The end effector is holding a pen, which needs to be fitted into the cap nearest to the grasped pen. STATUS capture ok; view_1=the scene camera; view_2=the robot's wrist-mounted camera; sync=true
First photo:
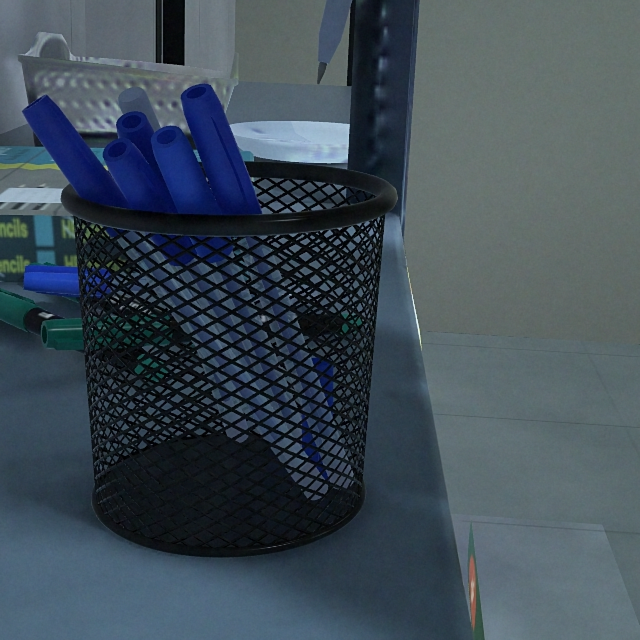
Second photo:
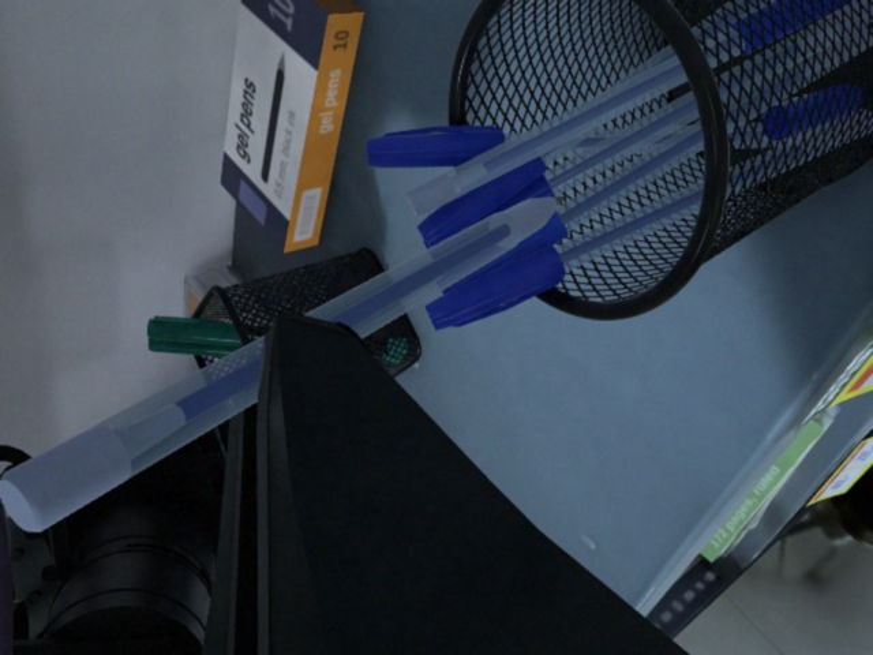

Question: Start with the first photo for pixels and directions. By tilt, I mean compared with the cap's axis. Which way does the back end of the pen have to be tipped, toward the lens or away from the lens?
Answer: Toward the lens
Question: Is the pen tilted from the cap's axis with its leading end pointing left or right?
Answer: Left
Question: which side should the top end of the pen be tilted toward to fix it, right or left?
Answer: left
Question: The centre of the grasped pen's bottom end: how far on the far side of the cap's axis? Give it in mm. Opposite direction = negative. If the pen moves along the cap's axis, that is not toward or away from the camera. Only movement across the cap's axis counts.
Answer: 0
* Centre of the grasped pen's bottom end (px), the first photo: (318, 84)
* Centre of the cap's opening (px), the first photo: (317, 361)
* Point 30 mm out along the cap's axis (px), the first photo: (318, 264)
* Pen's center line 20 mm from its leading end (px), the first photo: (336, 11)
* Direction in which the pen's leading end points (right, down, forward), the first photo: [-0.25, 0.96, 0.16]
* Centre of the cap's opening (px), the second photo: (776, 123)
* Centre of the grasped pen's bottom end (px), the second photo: (564, 196)
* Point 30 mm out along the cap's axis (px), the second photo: (709, 147)
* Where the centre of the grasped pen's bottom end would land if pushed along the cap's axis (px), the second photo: (773, 122)
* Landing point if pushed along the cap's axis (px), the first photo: (315, 362)
